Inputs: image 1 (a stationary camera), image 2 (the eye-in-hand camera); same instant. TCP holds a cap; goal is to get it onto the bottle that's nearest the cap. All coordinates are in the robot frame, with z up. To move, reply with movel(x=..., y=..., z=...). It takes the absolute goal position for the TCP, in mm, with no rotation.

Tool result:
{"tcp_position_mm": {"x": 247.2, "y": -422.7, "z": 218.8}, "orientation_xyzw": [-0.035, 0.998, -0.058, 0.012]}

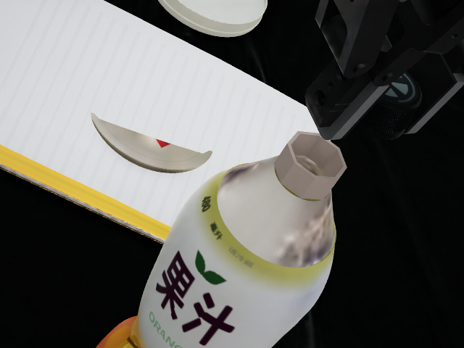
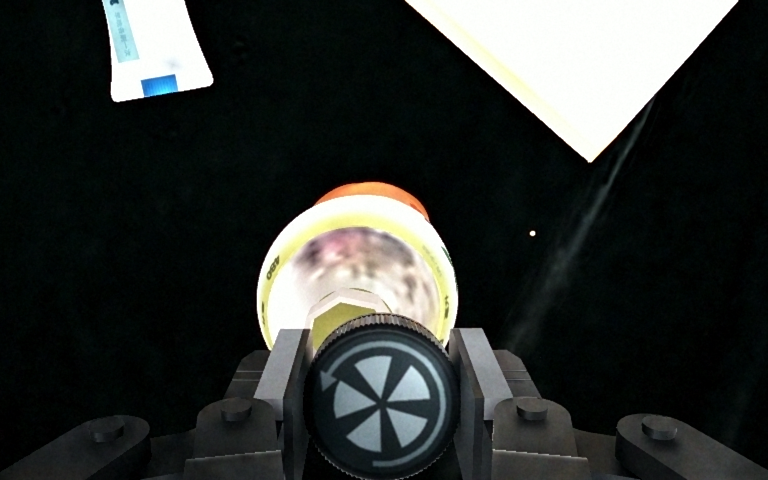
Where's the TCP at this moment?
{"x": 247.2, "y": -422.7, "z": 218.8}
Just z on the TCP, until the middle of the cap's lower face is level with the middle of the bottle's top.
movel(x=247.2, y=-422.7, z=192.5)
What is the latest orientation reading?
[-0.035, 0.998, -0.058, 0.012]
